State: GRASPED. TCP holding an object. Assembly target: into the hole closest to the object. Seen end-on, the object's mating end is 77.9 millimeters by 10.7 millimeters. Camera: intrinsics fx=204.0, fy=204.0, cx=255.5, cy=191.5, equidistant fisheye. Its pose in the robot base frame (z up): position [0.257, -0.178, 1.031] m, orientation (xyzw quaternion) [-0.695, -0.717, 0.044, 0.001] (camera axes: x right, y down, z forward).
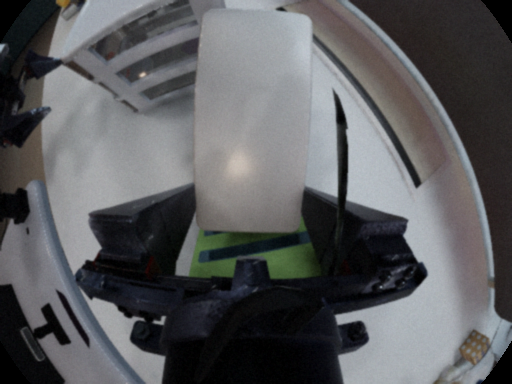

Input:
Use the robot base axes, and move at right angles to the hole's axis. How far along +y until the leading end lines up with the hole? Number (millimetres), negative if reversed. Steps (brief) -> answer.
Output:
Move right ≈ -0.1 mm, along [-0.31, 0.94, -0.13]
Move to the far side ≈ 3.4 mm, along [-0.48, -0.27, -0.83]
y: -0.1 × 0.94 + 3.4 × -0.27 = -1.0 mm
=> -1.0
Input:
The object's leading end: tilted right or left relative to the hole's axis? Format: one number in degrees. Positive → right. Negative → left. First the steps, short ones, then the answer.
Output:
Leading end at (248,230)
50 mm back along its center line: (250,164)
If it were straight, that would be at (231,170)
The difference has a component of 20.5 px right
At about 1.51 px/mm, that's 20.5 / 1.51 = 13.6 mm
Its tail end leans asin(13.6 / 50) = 16° that way, so its leading end points left
=> -16
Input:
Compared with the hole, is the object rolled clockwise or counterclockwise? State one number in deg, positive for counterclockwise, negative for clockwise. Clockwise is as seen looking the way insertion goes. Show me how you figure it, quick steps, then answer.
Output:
Across its leading end, its midline runs from (202,228) to (294,230)
Matched to the hole, that would run from (202,229) to (294,230)
So it's rolled about 1° clockwise
=> -1
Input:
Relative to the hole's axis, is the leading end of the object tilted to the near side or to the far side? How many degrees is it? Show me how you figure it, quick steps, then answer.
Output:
If it were straight, the object would be seen about 52° from end-on
It's seen about 62° from end-on
Its tail end leans 62 - 52 = 10° to the far side, so its leading end points to the near side
=> 10 degrees to the near side
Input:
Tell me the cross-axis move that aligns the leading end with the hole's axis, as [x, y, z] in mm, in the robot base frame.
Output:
[-1.6, -1.0, -2.8]
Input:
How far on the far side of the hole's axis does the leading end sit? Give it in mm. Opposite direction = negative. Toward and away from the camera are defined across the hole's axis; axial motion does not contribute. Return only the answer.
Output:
-3.4
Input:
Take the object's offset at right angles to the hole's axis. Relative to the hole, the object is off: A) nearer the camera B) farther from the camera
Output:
A
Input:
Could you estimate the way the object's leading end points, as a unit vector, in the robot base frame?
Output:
[0.94, -0.03, -0.35]
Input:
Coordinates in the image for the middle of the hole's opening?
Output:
(253,248)
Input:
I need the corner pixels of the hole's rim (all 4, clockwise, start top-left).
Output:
(209,250), (298,233), (301,243), (208,260)
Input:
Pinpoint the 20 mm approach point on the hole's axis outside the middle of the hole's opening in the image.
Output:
(248,230)
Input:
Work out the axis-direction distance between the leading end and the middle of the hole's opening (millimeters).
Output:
22.5
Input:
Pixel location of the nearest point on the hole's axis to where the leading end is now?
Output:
(247,227)
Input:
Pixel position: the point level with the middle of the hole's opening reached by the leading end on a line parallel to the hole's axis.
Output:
(254,250)
